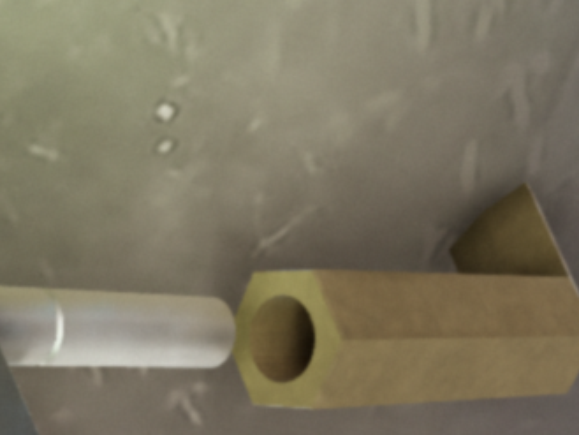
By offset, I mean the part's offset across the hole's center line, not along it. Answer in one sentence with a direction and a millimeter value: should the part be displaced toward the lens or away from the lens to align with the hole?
It should be displaced 6.2 mm toward the lens.
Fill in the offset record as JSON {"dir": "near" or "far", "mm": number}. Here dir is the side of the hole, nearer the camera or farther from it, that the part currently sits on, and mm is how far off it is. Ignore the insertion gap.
{"dir": "far", "mm": 6.2}
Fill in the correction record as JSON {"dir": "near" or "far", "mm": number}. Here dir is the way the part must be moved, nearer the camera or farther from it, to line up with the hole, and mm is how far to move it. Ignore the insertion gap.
{"dir": "near", "mm": 6.2}
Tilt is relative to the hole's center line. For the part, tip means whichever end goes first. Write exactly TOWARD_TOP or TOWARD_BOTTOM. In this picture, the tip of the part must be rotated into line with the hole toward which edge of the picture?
TOWARD_TOP
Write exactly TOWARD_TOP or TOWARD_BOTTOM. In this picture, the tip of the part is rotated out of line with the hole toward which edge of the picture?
TOWARD_BOTTOM
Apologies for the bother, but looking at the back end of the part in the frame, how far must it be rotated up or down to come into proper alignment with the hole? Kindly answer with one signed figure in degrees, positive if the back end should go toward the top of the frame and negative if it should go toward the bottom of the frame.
-1.6°
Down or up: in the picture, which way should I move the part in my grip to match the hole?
down
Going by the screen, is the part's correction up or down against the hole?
The correction is down on the screen.
